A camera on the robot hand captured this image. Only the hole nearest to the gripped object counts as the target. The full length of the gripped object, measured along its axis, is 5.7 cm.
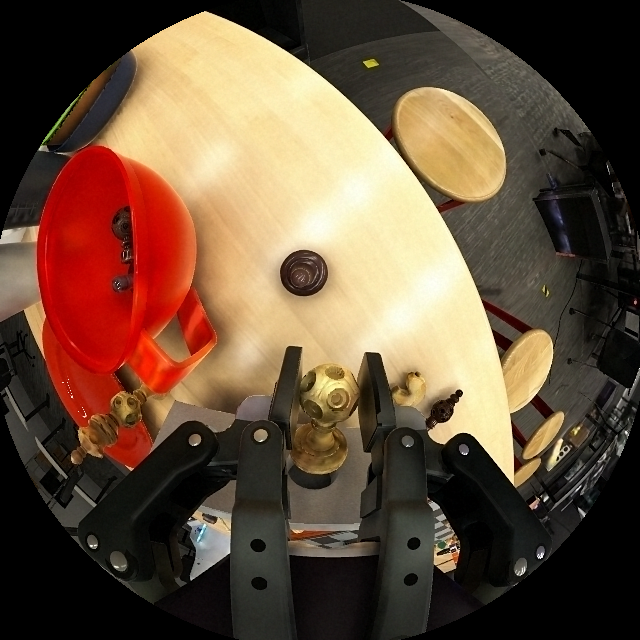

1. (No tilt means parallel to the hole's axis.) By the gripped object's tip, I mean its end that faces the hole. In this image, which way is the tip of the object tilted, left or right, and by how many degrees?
Right, 3 degrees

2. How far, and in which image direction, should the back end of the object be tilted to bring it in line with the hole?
3° to the right

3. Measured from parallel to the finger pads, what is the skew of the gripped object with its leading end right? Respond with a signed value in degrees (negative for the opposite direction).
-2

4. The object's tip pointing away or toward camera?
toward

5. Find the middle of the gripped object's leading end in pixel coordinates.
(317, 451)

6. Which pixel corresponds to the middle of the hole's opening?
(313, 464)

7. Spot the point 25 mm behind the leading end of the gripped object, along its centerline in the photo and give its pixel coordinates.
(323, 424)

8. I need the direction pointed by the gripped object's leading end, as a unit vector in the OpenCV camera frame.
[-0.12, 0.91, 0.41]

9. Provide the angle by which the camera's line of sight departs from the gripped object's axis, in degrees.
33

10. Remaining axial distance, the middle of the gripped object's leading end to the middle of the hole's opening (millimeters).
20 mm

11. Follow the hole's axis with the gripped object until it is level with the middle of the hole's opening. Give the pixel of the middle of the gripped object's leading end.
(313, 463)
